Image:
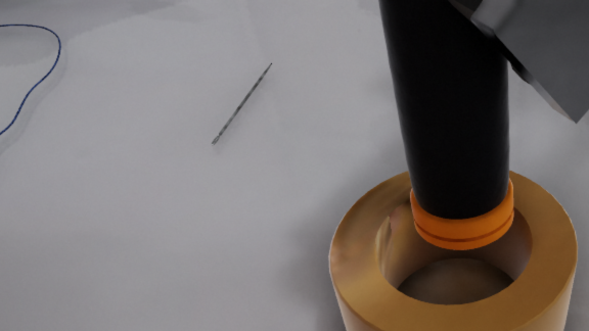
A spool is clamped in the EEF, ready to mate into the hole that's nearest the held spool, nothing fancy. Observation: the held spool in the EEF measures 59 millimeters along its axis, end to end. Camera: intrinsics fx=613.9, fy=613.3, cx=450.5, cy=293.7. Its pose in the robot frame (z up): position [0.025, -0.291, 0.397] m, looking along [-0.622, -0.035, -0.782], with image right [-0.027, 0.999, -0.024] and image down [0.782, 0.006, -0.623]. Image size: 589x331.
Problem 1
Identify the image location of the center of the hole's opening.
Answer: (453, 242)

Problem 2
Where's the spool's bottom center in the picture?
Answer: (463, 217)

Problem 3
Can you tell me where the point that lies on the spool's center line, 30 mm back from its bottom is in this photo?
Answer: (448, 55)

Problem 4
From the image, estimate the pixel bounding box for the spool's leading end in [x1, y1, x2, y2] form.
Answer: [414, 186, 513, 251]

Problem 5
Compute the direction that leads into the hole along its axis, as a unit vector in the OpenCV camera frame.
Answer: [0.02, 0.62, 0.78]

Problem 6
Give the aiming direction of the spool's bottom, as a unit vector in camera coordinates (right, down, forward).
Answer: [0.09, 0.67, 0.73]

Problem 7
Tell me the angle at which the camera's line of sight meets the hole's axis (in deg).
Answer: 43°

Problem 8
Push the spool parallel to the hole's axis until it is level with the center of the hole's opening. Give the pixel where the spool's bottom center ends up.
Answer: (464, 228)

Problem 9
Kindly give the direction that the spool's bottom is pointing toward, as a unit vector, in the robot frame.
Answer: [0.07, 0.07, -1.00]

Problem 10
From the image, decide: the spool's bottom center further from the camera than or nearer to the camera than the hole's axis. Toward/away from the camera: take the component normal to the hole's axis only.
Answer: further

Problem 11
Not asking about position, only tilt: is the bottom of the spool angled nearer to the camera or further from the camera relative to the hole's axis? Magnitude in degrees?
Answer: nearer, 4°

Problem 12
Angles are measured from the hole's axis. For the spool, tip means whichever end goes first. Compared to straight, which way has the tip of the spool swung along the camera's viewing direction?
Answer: Toward the camera

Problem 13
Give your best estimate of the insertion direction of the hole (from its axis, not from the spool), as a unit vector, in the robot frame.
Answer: [0.00, 0.00, -1.00]

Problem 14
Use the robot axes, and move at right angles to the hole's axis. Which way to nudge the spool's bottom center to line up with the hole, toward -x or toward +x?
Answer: +x

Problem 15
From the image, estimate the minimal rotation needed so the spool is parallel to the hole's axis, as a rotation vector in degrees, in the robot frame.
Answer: [-4, 4, 0]

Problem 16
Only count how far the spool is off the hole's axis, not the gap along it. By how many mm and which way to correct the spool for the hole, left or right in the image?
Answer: 1.8 mm left

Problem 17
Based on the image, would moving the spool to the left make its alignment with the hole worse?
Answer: No
